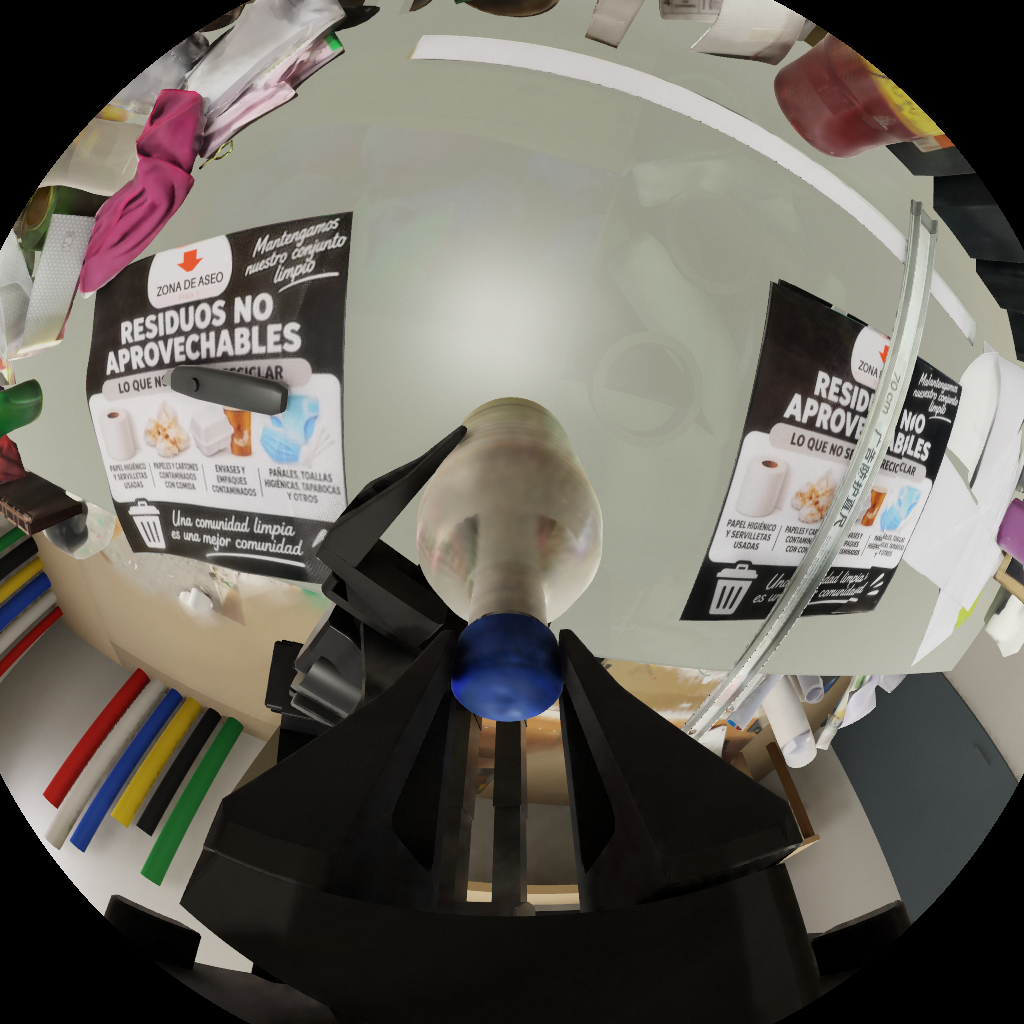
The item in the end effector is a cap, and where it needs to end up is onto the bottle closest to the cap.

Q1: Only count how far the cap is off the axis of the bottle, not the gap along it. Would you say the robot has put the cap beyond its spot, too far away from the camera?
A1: No

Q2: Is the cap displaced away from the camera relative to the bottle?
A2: No

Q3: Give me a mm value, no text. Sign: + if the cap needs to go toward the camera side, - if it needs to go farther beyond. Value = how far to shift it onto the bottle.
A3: -1.7
